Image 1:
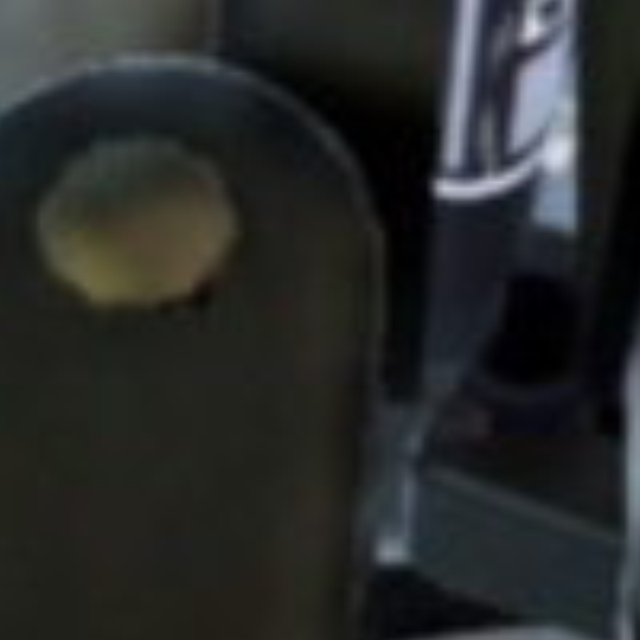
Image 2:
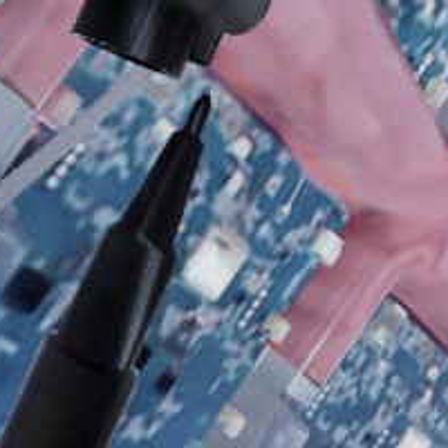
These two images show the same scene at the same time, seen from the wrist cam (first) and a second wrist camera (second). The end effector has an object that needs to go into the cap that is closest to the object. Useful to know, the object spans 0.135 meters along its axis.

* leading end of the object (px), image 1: (427, 405)
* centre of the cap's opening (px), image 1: (526, 329)
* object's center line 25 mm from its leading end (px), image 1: (446, 235)
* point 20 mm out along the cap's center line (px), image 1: (546, 191)
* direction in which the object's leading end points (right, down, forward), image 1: [0.00, 0.51, 0.86]
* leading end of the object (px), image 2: (208, 94)
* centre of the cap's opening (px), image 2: (125, 55)
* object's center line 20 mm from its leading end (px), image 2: (120, 290)
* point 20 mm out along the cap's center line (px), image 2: (38, 254)
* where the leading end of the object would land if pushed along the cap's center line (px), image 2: (209, 92)
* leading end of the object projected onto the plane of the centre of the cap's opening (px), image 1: (427, 406)
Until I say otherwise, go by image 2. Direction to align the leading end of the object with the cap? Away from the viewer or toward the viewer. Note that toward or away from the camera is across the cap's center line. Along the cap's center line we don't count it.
toward
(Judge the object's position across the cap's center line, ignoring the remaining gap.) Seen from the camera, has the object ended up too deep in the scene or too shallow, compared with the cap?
Too deep
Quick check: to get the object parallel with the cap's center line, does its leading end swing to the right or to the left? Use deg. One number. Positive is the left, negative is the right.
1
